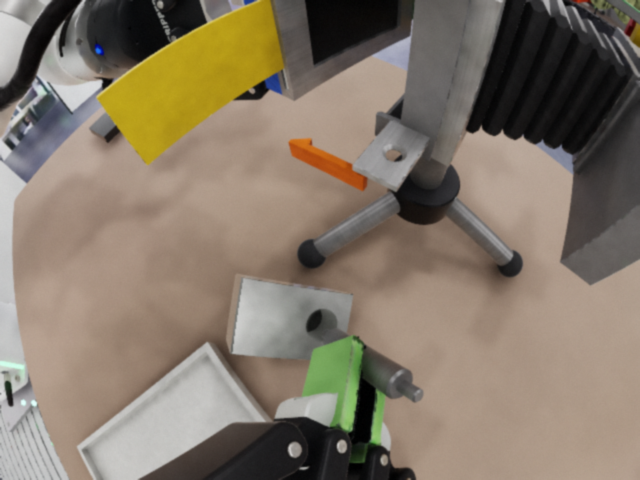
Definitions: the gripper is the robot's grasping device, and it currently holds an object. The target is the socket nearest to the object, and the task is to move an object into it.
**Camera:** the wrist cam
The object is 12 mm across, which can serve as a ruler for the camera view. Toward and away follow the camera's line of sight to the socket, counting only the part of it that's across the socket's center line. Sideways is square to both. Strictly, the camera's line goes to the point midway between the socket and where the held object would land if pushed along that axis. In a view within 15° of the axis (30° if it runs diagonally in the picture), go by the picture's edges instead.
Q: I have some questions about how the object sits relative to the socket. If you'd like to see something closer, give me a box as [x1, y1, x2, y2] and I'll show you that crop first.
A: [280, 290, 390, 400]
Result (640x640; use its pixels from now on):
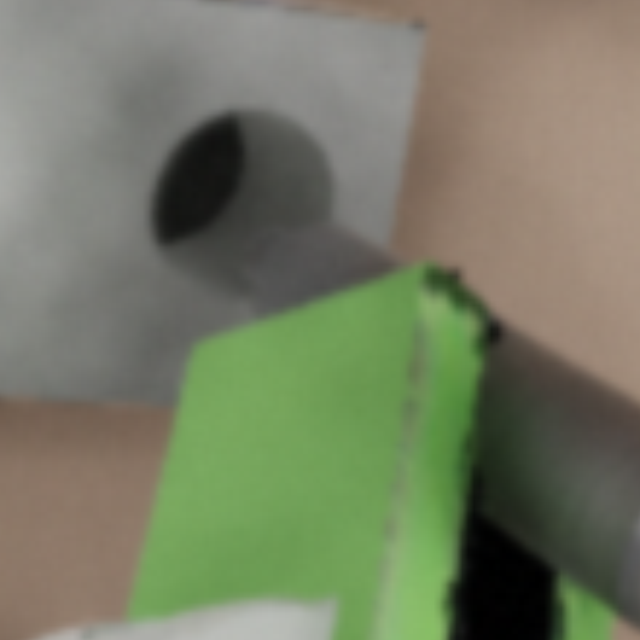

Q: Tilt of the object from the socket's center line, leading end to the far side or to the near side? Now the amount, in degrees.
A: Near side, 4°
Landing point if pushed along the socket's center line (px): (242, 238)
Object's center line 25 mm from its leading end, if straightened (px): (401, 330)
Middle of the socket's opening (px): (245, 205)
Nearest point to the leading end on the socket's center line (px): (267, 217)
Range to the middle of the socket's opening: 15.2 cm

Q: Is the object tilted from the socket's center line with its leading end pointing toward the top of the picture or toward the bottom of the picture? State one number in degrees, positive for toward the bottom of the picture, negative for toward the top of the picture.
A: -3

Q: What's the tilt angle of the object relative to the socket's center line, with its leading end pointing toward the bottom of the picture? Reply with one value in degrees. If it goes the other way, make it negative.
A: -3
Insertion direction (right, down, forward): [-0.39, 0.05, 0.92]
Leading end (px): (264, 251)
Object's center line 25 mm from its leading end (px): (409, 355)
